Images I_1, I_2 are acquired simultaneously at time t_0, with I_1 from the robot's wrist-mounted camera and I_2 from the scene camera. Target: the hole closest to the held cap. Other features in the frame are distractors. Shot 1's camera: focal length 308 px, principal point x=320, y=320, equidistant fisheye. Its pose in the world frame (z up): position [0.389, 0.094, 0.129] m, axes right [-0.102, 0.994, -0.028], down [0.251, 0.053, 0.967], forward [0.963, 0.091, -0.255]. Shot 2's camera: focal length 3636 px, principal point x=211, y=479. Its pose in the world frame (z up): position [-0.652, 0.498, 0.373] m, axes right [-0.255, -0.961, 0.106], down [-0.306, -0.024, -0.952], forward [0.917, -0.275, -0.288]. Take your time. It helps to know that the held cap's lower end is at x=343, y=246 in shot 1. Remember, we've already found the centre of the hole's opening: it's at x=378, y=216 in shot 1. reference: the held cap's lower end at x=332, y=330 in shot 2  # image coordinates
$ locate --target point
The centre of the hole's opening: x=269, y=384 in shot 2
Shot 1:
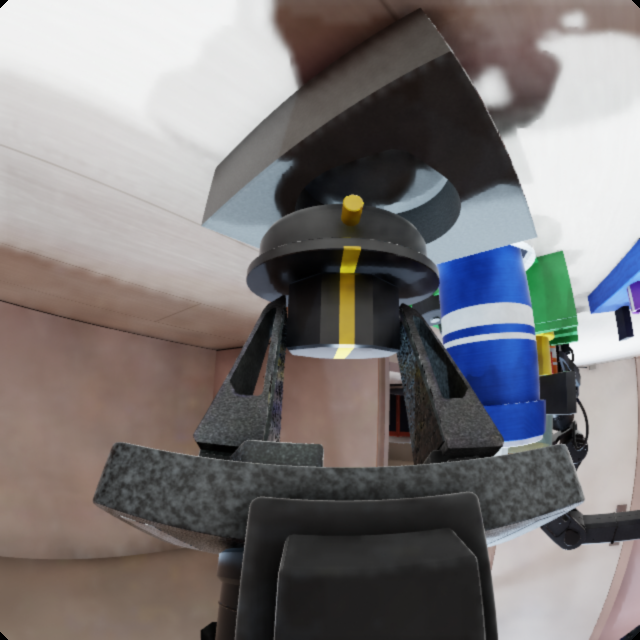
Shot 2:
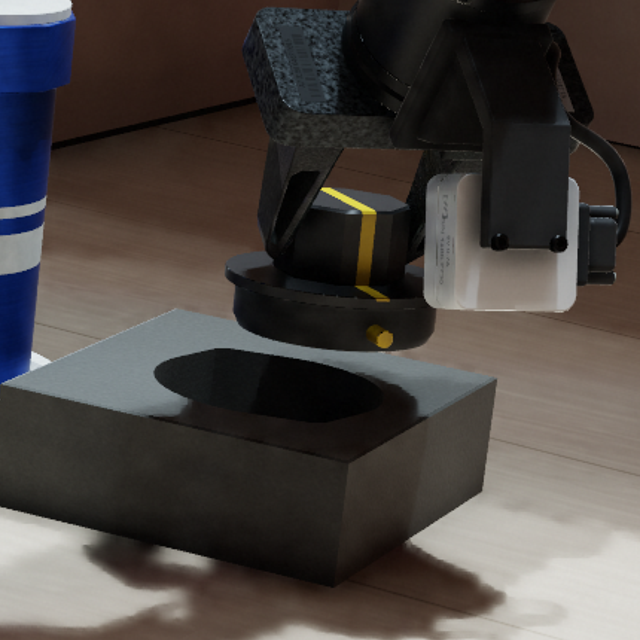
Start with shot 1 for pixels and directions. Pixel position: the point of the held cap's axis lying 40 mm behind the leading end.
x=342, y=338
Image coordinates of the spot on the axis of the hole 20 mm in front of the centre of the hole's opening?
x=381, y=252
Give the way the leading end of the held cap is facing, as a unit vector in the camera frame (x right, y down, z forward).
[0.03, -0.98, 0.21]
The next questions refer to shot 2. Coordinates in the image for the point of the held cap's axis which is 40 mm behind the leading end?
x=344, y=216
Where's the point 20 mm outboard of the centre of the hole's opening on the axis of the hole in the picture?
x=275, y=328
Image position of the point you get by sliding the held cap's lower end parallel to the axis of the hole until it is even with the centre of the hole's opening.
x=325, y=390
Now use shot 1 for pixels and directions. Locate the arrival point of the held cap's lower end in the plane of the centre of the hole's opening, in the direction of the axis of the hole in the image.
x=342, y=205
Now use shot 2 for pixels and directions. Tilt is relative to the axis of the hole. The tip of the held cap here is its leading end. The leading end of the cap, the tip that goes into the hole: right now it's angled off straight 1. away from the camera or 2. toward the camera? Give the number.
2
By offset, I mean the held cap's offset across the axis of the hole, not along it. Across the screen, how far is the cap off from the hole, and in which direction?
19.6 mm to the right
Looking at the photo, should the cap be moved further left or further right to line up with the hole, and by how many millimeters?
Further left, 19.6 mm
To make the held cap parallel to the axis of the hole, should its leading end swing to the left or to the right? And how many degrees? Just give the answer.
left, 1.0 degrees
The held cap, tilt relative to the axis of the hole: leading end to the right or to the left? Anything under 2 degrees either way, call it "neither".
neither
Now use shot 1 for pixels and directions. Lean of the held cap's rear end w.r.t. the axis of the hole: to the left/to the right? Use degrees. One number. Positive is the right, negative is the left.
-0.3
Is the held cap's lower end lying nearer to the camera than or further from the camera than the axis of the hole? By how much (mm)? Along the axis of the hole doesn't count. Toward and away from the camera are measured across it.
nearer, 10.1 mm
